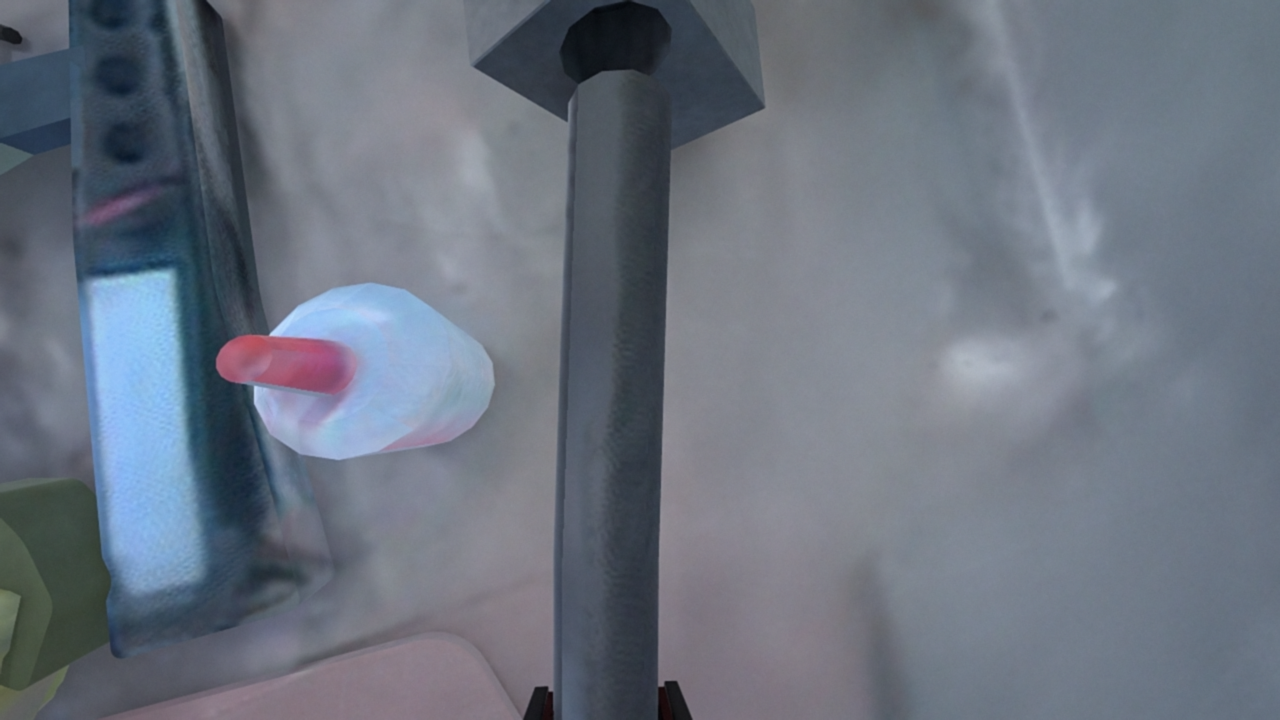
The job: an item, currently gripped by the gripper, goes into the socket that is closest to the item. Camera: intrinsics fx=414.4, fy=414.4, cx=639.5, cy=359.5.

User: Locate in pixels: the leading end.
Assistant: [620, 108]

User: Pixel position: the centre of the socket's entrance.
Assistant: [615, 51]

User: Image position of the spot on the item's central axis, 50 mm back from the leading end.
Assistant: [617, 248]

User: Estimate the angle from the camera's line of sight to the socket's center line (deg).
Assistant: 52.6°

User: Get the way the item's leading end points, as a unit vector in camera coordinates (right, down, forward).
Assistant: [0.02, -1.00, 0.07]

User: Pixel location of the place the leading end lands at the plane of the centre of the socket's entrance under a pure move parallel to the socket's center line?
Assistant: [615, 61]

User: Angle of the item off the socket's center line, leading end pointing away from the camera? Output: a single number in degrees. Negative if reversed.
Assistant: 3.8

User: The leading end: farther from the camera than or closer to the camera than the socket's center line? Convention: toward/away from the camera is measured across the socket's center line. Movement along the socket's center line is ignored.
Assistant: Farther

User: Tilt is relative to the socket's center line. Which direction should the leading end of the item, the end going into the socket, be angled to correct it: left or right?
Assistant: left

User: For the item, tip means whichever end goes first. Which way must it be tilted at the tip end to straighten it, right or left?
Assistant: left

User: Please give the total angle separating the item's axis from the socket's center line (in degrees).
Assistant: 8.0°
